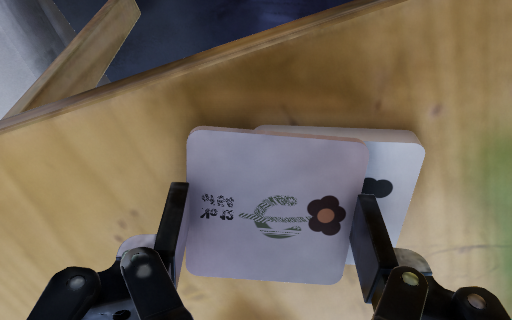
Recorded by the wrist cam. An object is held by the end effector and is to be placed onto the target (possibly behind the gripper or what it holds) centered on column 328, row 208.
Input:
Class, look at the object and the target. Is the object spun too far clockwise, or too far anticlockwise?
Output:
clockwise
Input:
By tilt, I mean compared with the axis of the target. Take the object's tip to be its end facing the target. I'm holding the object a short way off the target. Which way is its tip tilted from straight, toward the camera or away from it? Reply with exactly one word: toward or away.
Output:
away
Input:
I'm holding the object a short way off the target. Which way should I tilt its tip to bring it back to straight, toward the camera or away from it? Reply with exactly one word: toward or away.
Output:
toward
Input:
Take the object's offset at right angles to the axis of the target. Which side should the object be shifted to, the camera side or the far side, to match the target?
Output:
The far side, 9.7 mm.
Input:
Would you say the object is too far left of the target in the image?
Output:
Yes
